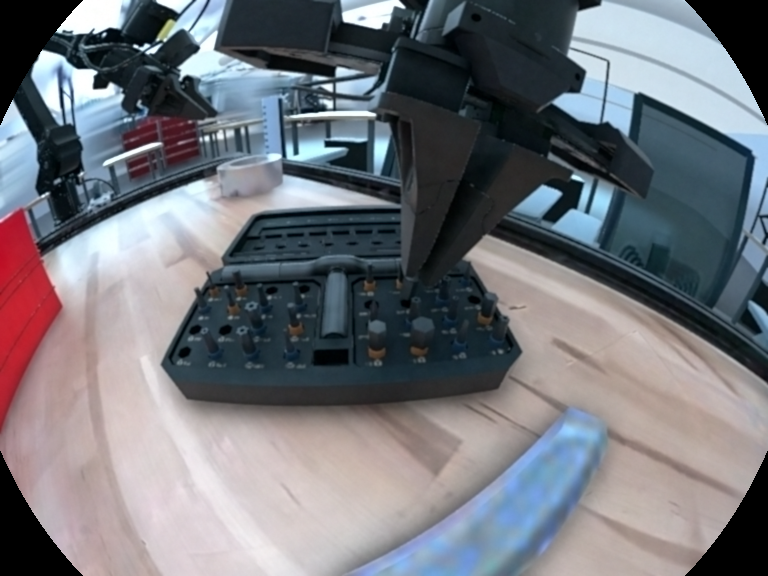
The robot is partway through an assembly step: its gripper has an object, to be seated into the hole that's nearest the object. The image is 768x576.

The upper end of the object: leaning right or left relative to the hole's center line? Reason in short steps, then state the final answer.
Bottom at (405, 297)
10 mm back along its center line: (411, 278)
If it were straight, that would be at (407, 280)
The difference has a component of 4.1 px right
At about 2.16 px/mm, that's 4.1 / 2.16 = 1.9 mm
Its upper end leans asin(1.9 / 10) = 11° that way, so its bottom points left
Answer: right
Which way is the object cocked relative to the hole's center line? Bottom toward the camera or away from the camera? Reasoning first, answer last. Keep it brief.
If it were straight, the object would be seen about 52° from end-on
It's seen about 68° from end-on
Its upper end leans 68 - 52 = 16° away from the camera, so its bottom points toward the camera
Answer: toward
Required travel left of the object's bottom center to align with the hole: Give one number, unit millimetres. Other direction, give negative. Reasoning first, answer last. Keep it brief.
Bottom at (405, 297), hole at (407, 303)
Gap along the axis ≈ 5.4 mm
Pushed straight in, it lands at (405, 306)
Its miss has a component of 2.3 px left
Scale that way ≈ 2.03 px/mm
Offset = 2.3 / 2.03 = 1.1 mm
Answer: -1.1
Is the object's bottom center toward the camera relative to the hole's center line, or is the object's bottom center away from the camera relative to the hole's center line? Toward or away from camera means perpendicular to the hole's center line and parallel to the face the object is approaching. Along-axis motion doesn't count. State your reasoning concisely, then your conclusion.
Bottom at (405, 297), hole at (407, 303)
Gap along the axis ≈ 5.4 mm
Pushed straight in, it lands at (405, 306)
Its miss has a component of 3.3 px toward the camera
Scale that way ≈ 1.29 px/mm
Offset = 3.3 / 1.29 = 2.6 mm
Answer: toward
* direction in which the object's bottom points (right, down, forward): [-0.25, 0.90, 0.36]
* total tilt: 20°
